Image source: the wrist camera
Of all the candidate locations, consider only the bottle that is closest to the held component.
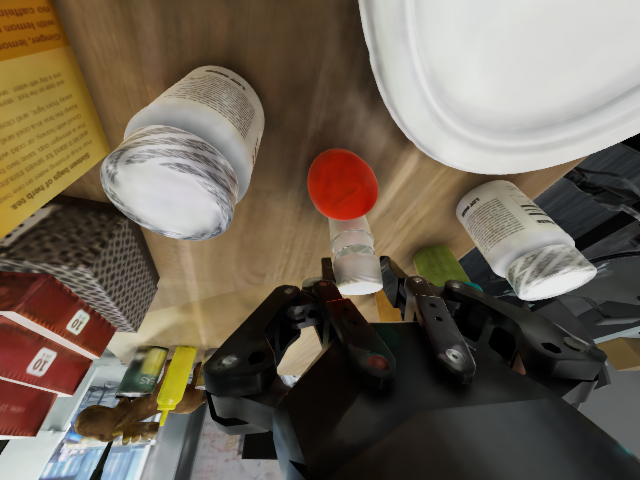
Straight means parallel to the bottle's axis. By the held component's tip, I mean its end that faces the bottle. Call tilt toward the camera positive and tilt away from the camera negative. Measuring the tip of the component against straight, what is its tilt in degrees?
+14°

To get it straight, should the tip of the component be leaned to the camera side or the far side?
Lean it 14° to the far side.

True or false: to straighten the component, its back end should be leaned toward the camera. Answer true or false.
true

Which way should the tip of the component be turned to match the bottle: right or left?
Left
